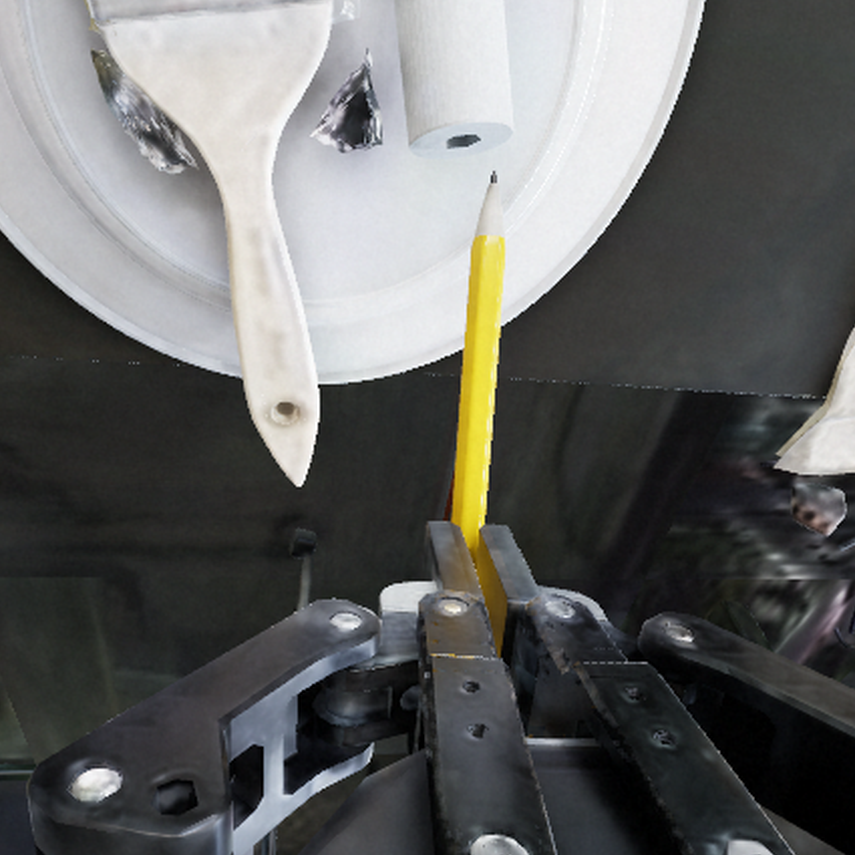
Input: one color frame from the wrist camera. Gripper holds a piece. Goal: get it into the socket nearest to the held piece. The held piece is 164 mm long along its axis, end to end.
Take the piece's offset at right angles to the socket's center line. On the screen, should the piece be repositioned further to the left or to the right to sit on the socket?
It should be repositioned further to the left.

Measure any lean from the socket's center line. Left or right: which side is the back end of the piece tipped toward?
Left

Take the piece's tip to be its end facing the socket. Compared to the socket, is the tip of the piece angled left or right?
Right.

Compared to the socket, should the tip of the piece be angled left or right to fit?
Left.
